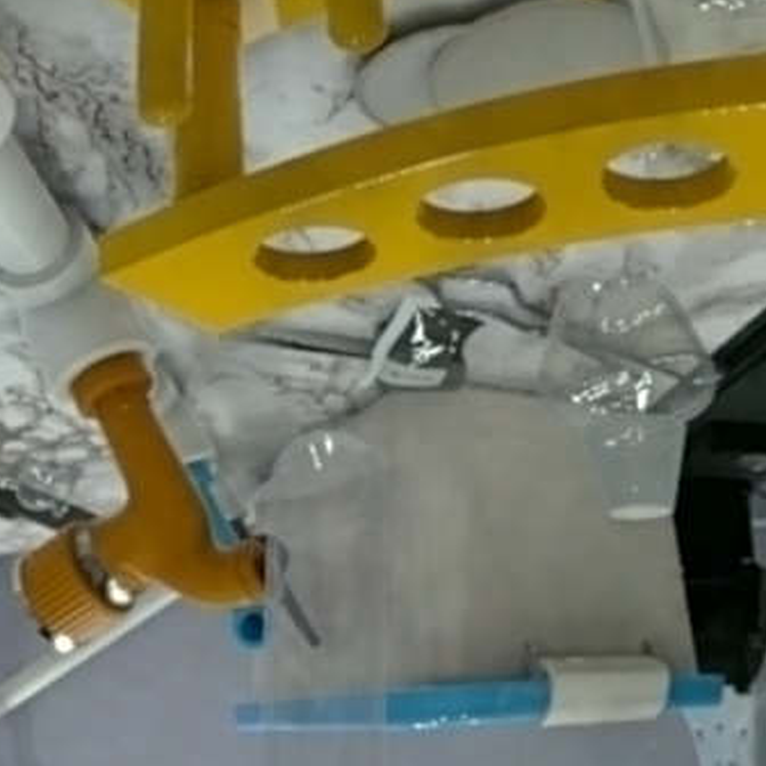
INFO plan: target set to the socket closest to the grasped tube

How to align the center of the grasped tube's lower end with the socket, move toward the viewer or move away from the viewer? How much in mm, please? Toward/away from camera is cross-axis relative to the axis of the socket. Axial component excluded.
Toward, 0.4 mm
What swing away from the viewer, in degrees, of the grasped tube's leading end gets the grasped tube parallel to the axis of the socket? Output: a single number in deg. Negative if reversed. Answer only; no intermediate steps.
-12
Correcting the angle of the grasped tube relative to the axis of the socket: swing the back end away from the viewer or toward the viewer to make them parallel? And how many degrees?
Away, 12 deg
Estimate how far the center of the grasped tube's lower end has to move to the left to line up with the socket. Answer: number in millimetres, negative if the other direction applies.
0.4
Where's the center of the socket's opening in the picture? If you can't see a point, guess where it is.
[314, 256]
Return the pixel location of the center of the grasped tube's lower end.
[329, 437]
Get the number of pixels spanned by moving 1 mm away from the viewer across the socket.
2.4
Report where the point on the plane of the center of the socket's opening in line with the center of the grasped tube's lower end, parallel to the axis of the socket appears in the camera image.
[317, 257]
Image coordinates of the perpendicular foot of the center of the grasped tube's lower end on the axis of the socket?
[326, 436]
